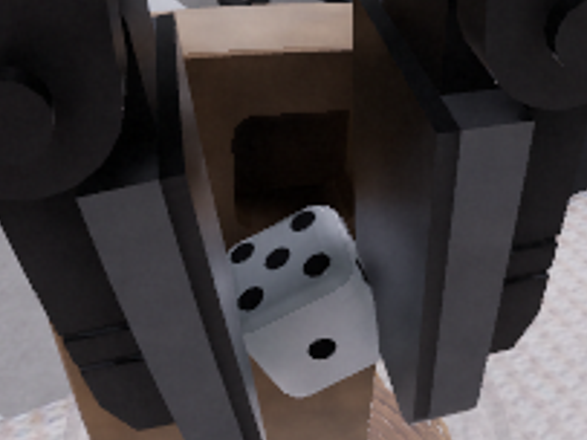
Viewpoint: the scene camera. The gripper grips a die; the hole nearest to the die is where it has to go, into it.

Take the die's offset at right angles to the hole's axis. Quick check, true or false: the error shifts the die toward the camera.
False

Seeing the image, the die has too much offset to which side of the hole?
The left

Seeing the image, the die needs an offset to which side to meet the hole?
The right

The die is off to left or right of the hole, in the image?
Left

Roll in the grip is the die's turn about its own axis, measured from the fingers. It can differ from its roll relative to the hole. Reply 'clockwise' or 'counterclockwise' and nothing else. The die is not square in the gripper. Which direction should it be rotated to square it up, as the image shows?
clockwise

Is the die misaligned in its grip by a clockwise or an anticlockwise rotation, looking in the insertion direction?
Anticlockwise

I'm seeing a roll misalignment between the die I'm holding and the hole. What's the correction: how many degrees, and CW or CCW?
27° CW

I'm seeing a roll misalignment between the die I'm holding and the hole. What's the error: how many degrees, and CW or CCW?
27° CCW

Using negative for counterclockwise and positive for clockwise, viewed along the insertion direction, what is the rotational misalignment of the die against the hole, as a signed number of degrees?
-27°
